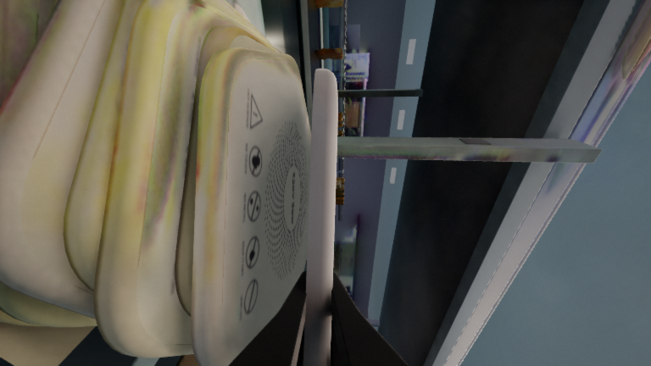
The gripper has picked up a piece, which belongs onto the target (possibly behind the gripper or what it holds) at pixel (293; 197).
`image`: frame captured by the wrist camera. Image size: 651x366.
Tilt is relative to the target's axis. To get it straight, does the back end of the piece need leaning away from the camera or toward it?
Toward the camera
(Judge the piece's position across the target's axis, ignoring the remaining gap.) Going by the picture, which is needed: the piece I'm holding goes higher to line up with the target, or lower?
higher
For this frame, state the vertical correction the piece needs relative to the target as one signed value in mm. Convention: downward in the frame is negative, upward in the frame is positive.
+14.6 mm
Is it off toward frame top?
No
